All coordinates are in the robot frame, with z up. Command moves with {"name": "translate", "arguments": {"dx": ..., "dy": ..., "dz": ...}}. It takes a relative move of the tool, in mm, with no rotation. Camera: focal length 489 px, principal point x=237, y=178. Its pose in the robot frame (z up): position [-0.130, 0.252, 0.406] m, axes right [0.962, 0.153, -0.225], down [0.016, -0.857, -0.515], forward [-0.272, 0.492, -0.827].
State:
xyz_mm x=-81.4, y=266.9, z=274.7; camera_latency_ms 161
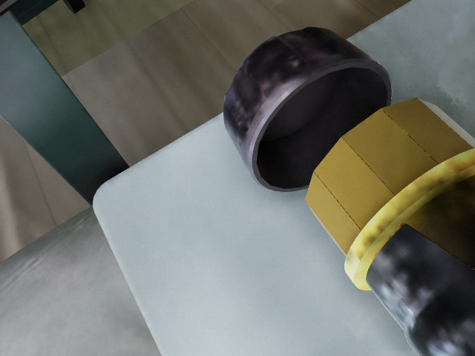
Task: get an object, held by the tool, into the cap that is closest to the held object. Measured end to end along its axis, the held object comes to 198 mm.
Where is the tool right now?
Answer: x=-81.4, y=266.9, z=274.7
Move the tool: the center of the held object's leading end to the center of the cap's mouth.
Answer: {"name": "translate", "arguments": {"dx": -14.9, "dy": 11.8, "dz": -1.5}}
